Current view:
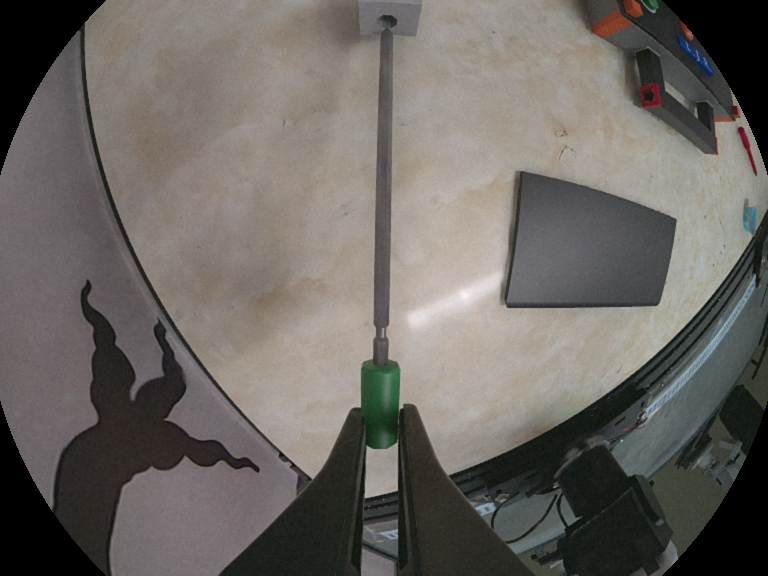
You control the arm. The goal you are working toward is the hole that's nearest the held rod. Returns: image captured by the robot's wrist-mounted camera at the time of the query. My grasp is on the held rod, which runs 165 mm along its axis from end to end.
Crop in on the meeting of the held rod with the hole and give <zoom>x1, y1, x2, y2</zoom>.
<zoom>330, 0, 430, 100</zoom>
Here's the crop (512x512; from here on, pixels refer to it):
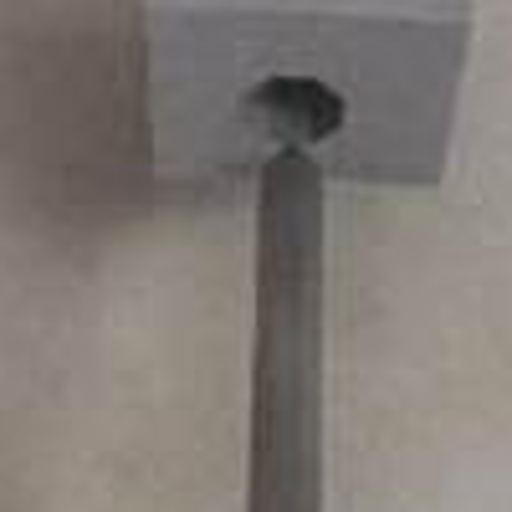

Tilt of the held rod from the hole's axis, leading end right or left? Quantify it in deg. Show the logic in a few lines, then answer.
Leading end at (291, 151)
30 mm back along its center line: (286, 399)
If it were straight, that would be at (284, 401)
The difference has a component of 1.3 px right
At about 13.84 px/mm, that's 1.3 / 13.84 = 0.1 mm
Its rear end leans asin(0.1 / 30) = 0° that way
Answer: 0°

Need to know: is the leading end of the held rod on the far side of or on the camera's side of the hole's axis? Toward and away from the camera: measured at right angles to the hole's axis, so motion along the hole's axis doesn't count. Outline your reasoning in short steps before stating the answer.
Leading end at (291, 151), hole at (291, 112)
Gap along the axis ≈ 3.6 mm
Pushed straight in, it lands at (292, 126)
Its miss has a component of 14.4 px away from the camera
Scale that way ≈ 7.96 px/mm
Offset = 14.4 / 7.96 = 1.8 mm
Answer: far side

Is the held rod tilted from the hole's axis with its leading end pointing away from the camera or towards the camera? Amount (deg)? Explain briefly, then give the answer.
Leading end at (291, 151)
30 mm back along its center line: (286, 399)
If it were straight, that would be at (284, 401)
The difference has a component of 2.5 px towards the camera
At about 7.79 px/mm, that's 2.5 / 7.79 = 0.3 mm
Its rear end leans asin(0.3 / 30) = 1° that way, so its leading end points away from the camera
Answer: 1° away
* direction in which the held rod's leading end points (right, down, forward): [0.02, -1.00, -0.08]
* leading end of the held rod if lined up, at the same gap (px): (290, 136)
